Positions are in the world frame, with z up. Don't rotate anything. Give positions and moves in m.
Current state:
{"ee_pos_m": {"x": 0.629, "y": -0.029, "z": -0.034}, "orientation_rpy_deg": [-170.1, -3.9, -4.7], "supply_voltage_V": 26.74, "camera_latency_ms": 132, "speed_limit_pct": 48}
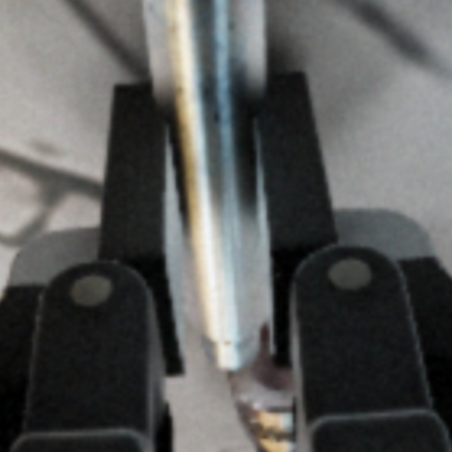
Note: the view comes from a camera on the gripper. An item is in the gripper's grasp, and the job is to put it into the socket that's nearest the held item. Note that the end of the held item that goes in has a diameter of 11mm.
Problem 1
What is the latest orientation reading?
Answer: [-170.1, -3.9, -4.7]
